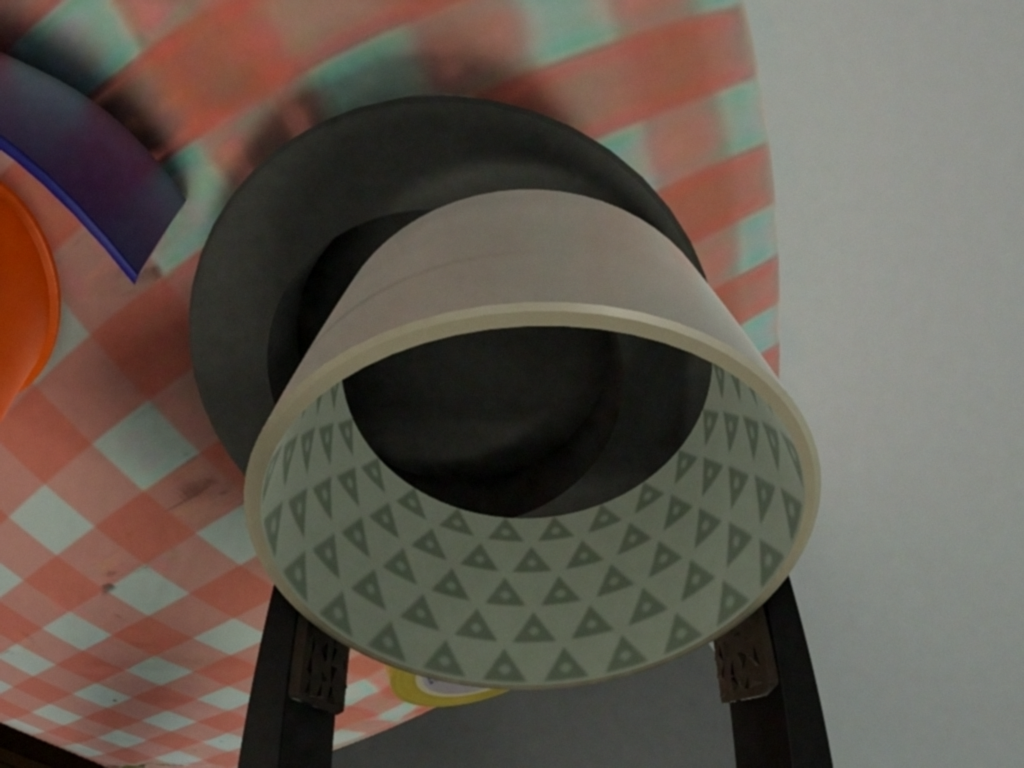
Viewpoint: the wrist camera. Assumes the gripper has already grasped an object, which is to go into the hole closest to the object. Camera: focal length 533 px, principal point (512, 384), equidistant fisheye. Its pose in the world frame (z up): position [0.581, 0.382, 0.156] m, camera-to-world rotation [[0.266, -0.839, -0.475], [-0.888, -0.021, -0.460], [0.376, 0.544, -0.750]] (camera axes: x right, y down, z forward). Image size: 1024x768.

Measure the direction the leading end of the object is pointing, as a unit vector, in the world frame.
[0.07, -0.37, -0.93]
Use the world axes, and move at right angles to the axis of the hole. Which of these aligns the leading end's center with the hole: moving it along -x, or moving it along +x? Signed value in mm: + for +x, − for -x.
-13
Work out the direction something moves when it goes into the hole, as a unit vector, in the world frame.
[0.00, -0.40, -0.92]
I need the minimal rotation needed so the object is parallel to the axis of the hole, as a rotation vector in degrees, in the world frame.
[-2, 4, -2]
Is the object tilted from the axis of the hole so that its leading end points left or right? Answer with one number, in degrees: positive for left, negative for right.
1
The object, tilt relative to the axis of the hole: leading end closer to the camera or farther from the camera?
Closer
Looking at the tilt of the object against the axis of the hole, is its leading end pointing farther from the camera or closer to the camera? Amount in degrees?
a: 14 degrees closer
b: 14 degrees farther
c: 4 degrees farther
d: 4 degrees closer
d
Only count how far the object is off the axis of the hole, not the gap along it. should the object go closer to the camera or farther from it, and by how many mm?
farther from the camera, 10 mm
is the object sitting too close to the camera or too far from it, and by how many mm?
too close to the camera, 10 mm
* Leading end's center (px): (528, 391)
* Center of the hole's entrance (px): (439, 393)
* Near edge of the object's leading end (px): (562, 191)
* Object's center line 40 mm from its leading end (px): (535, 552)
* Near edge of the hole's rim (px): (454, 210)
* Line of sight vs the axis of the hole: 31 degrees
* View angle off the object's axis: 35 degrees
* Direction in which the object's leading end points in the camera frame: [0.00, -0.56, 0.83]
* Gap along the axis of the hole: 12 mm
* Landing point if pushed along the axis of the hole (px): (527, 363)
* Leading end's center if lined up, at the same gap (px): (431, 423)
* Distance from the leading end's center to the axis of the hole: 21 mm
